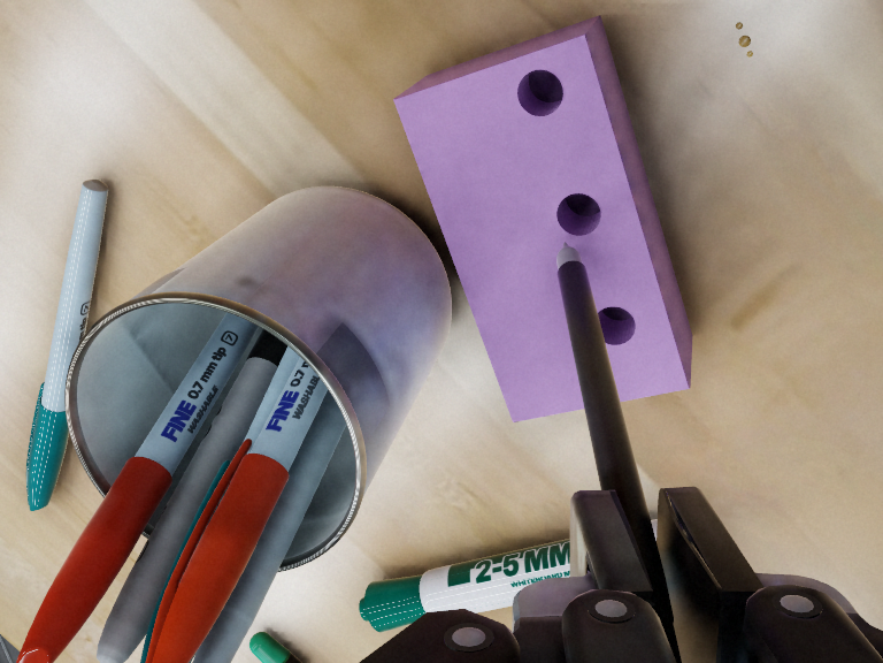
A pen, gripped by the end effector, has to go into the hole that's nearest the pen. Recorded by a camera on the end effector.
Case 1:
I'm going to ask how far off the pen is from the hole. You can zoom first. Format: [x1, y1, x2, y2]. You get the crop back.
[510, 170, 660, 320]
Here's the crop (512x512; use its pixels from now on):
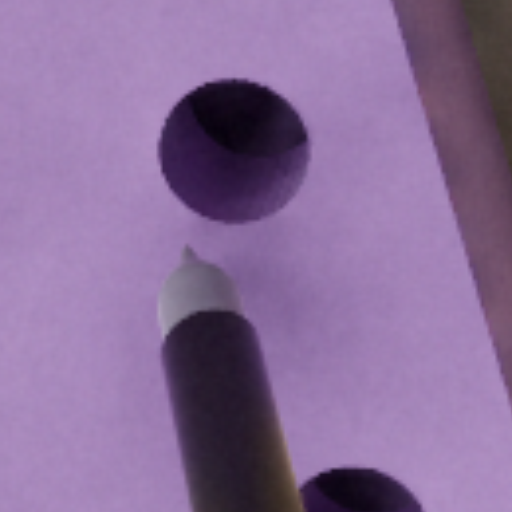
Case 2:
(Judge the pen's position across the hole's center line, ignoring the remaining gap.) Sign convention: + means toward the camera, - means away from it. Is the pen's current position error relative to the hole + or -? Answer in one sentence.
The error is -.
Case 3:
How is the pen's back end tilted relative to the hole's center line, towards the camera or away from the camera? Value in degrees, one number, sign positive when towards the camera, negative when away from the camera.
-4
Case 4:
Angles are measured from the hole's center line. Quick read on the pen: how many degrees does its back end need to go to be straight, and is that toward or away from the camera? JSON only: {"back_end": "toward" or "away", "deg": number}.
{"back_end": "toward", "deg": 4}
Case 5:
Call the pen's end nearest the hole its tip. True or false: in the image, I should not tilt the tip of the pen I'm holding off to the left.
True
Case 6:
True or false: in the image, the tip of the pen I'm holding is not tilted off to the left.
False
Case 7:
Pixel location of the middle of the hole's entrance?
(233, 152)
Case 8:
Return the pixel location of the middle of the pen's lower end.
(186, 248)
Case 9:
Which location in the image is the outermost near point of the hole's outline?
(260, 84)
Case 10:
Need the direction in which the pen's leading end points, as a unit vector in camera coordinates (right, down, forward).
[-0.01, -0.57, 0.82]
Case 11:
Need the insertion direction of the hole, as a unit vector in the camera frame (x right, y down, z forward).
[0.25, -0.42, 0.87]
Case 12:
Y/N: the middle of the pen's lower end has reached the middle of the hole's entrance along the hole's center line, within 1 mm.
Yes
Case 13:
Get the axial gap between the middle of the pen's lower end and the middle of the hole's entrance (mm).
0.7 mm
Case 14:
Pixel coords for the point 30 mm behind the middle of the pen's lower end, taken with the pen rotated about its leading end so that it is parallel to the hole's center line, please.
(125, 402)
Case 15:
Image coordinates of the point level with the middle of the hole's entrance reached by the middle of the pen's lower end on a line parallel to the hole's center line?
(187, 245)
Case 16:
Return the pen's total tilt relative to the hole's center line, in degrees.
17°
